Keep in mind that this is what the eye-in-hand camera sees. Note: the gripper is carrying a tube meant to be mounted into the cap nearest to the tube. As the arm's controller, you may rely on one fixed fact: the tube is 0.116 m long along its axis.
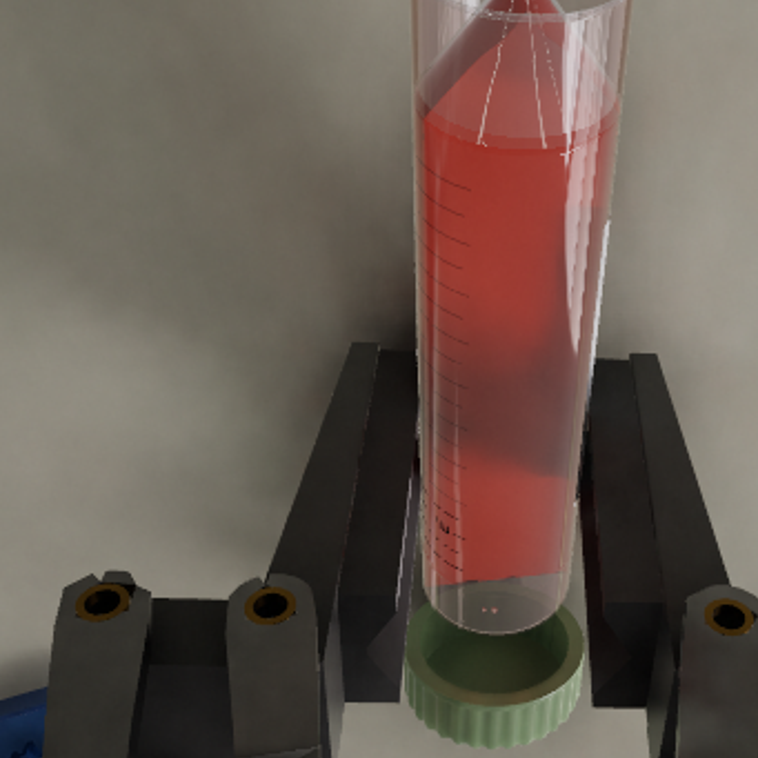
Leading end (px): x=496, y=575
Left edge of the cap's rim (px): x=419, y=637
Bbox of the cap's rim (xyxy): [420, 591, 567, 694]
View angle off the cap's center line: 48°
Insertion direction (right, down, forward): [-0.07, 0.86, 0.50]
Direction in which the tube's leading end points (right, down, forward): [-0.07, 0.73, 0.67]
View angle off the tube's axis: 38°
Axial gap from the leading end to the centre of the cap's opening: 12 mm
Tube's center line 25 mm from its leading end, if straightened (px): x=501, y=465
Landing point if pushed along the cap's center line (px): x=493, y=625
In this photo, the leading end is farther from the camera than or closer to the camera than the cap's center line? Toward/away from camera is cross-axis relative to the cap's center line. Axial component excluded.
Farther
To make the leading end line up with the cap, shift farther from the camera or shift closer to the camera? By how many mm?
4 mm closer
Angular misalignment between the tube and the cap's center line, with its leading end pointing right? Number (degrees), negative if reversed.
0
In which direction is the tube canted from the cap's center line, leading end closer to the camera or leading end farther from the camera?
Farther
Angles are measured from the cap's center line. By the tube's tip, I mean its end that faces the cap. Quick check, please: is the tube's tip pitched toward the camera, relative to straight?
No
